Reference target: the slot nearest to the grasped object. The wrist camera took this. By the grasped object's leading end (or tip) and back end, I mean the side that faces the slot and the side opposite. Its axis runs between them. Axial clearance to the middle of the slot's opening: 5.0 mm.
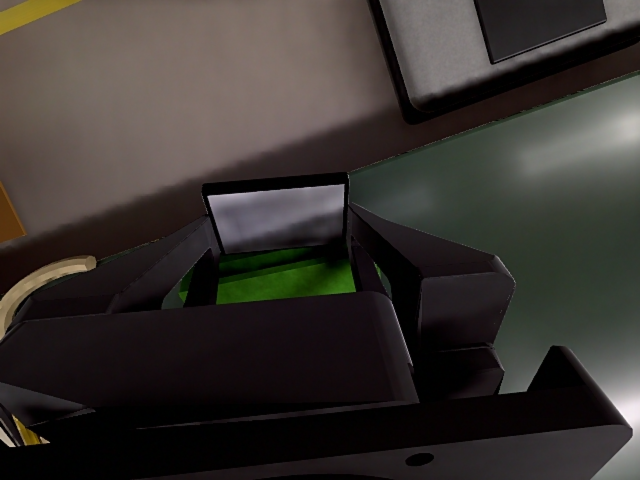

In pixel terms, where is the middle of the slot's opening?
[265, 261]
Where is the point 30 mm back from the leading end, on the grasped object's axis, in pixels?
[276, 189]
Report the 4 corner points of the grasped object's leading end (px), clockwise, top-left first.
[221, 246], [344, 235], [346, 244], [221, 256]
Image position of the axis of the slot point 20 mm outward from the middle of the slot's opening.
[250, 225]
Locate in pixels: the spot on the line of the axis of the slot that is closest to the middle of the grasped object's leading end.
[262, 252]
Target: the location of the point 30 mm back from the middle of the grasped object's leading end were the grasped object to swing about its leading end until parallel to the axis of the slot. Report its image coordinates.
[262, 186]
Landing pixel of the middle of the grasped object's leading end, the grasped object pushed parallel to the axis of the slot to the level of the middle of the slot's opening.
[287, 254]
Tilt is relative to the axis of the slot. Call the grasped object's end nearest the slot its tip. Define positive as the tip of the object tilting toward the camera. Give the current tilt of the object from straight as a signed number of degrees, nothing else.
-8
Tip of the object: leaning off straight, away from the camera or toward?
Away
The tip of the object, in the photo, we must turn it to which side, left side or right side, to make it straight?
right
